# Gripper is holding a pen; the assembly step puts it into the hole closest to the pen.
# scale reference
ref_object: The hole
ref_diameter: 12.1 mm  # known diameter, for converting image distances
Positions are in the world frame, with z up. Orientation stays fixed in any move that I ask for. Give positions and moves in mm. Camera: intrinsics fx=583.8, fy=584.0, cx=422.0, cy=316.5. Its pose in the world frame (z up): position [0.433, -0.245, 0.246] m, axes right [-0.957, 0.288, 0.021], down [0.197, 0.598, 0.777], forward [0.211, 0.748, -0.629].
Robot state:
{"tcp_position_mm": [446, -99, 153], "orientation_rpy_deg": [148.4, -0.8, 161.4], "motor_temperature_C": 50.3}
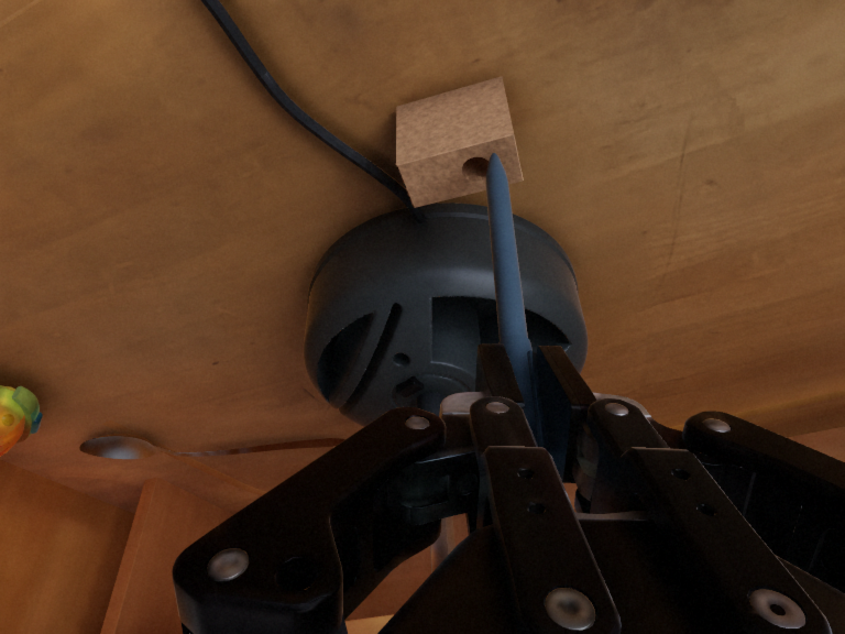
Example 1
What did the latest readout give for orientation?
[148.4, -0.8, 161.4]
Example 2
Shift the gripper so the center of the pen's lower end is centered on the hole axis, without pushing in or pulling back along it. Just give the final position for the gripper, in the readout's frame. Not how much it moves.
[454, -92, 153]
